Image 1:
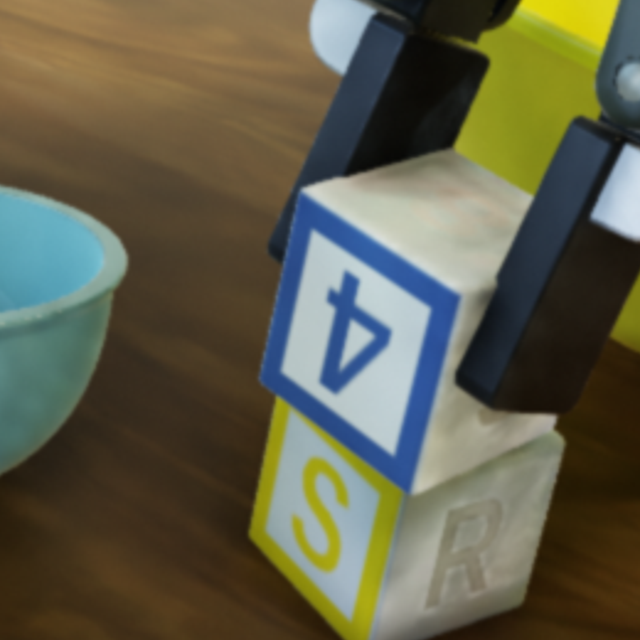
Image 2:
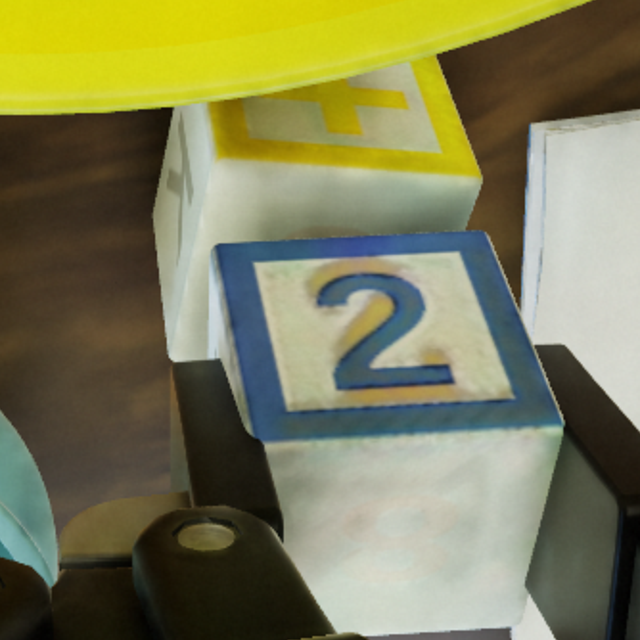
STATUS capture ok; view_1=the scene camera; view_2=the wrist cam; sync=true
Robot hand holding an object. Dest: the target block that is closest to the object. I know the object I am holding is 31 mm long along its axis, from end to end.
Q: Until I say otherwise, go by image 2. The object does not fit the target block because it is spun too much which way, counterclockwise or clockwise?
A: counterclockwise
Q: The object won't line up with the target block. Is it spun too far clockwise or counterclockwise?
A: It's spun 9° too far counterclockwise.
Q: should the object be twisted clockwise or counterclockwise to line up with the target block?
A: clockwise
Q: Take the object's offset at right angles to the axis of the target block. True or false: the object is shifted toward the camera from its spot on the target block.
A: False
